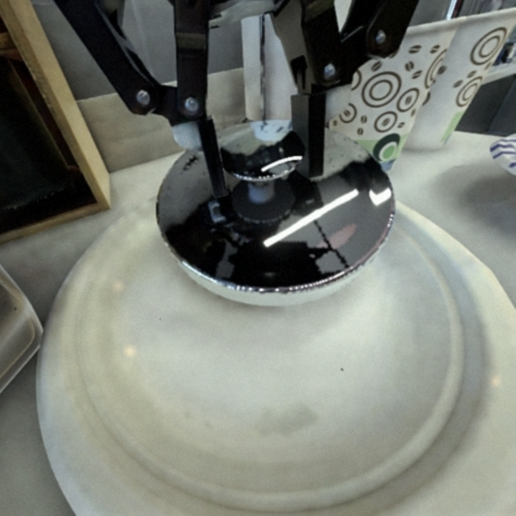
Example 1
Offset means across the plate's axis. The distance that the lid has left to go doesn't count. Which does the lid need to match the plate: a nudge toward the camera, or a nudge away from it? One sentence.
It needs a nudge toward the camera.

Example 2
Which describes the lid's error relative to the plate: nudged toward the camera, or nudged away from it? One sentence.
It's nudged away from the camera.

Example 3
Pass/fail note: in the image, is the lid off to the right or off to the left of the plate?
Off to the right

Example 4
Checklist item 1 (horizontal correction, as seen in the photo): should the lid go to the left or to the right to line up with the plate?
Left

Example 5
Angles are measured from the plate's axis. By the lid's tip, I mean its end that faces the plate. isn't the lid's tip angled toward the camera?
no
